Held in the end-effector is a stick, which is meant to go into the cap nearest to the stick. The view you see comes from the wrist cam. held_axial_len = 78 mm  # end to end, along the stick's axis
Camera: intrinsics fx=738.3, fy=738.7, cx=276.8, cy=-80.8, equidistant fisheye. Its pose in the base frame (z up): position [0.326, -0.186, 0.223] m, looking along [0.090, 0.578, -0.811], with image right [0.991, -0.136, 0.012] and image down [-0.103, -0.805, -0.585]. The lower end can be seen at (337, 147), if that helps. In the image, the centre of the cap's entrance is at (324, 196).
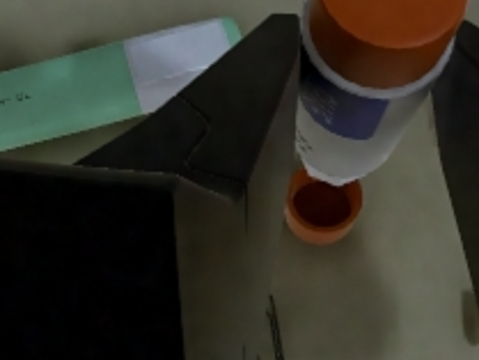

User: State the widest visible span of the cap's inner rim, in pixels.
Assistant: 66 px
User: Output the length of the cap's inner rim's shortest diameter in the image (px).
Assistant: 62 px
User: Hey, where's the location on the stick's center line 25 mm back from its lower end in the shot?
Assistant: (349, 113)
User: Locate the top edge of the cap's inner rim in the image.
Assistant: (323, 165)
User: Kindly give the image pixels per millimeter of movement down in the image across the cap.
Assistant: 3.4
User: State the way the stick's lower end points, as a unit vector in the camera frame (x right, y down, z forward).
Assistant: [-0.01, 0.53, 0.85]
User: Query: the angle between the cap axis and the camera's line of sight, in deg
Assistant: 15 deg
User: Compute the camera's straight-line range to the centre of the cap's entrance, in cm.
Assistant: 21.1 cm
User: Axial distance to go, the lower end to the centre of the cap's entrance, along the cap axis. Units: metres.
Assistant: Can't tell exactly when looking along the axis: about 0.0510 to 0.0730 m. A side view would help.
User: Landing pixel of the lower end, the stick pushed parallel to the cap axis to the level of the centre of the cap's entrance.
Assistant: (320, 207)
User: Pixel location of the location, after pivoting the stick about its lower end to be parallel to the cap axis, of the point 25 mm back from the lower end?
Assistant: (349, 104)
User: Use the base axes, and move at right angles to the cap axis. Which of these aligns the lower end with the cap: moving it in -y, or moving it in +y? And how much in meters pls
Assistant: +y, 0.0031 m
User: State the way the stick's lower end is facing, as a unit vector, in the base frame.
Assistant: [0.01, 0.07, -1.00]
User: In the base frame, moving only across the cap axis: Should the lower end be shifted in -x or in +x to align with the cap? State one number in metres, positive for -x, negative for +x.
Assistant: -0.0017
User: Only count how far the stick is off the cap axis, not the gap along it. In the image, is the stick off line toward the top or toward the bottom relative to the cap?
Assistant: Toward the bottom
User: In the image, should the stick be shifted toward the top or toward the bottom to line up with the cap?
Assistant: Toward the top
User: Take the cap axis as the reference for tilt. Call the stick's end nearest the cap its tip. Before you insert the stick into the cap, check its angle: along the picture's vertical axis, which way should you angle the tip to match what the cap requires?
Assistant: Down
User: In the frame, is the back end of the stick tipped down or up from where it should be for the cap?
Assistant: down
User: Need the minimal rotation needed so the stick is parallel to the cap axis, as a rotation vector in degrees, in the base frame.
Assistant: [-4, 1, 0]
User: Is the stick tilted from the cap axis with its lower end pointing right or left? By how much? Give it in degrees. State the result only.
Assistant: 0 deg
